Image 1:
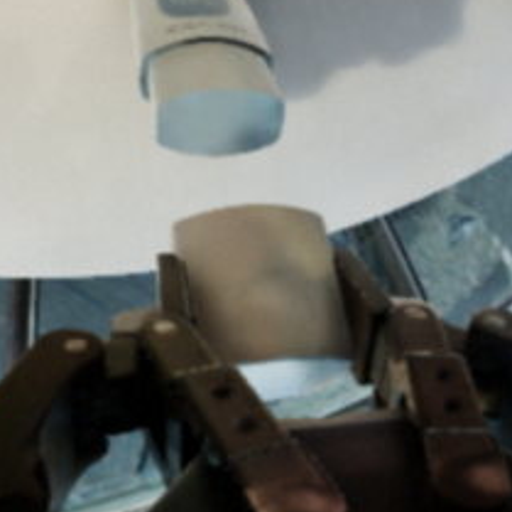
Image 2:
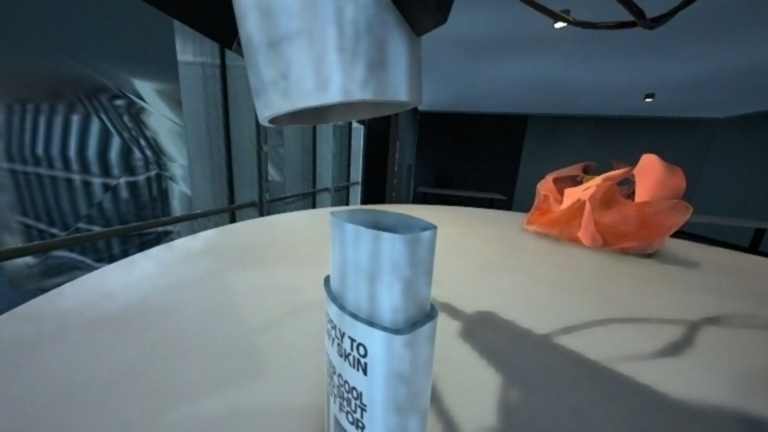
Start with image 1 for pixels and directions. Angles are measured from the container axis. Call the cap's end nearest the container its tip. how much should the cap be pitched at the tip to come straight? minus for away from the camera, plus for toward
-8°

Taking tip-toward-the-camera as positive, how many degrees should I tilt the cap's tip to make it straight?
-8 degrees

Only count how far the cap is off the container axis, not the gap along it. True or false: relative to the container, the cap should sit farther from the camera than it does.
False

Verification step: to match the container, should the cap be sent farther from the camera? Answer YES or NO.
NO

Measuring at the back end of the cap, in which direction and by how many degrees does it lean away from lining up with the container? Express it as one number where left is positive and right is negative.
+4°

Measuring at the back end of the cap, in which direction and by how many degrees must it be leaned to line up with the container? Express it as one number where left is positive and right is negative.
-4°
